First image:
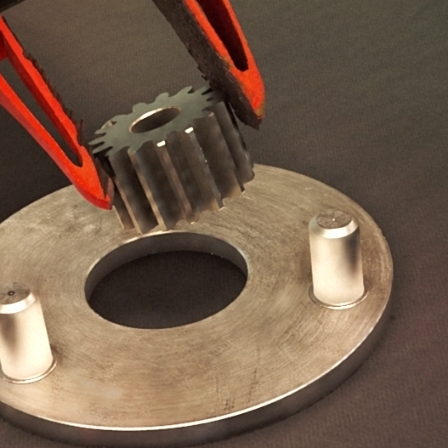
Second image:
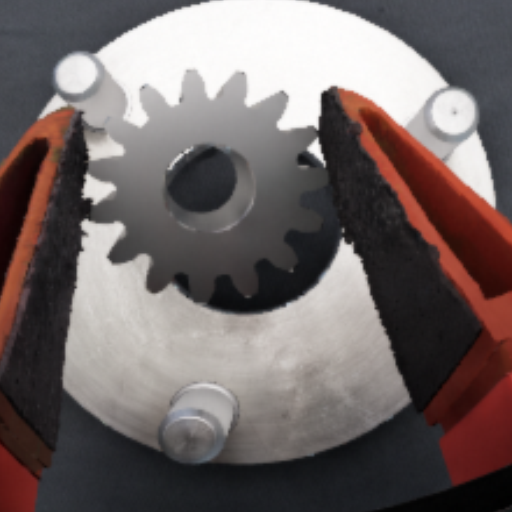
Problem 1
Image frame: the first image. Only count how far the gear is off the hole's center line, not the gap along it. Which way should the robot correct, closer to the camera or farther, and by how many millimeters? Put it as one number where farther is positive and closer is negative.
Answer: +3.9 mm
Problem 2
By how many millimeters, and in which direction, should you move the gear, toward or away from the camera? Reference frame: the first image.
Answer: 3.9 mm away from the camera
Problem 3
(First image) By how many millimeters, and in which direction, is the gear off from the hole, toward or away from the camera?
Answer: 3.9 mm toward the camera
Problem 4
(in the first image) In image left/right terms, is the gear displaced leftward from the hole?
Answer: No
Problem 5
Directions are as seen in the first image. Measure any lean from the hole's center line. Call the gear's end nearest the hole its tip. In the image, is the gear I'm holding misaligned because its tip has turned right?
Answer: Yes
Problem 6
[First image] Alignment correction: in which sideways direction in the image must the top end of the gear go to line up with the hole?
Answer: Right
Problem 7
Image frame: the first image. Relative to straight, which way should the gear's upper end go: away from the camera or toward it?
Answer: Its upper end should go toward the camera.
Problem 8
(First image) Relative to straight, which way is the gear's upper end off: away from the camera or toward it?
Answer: Its upper end is off away from the camera.
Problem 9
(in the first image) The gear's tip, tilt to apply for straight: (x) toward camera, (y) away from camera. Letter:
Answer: y
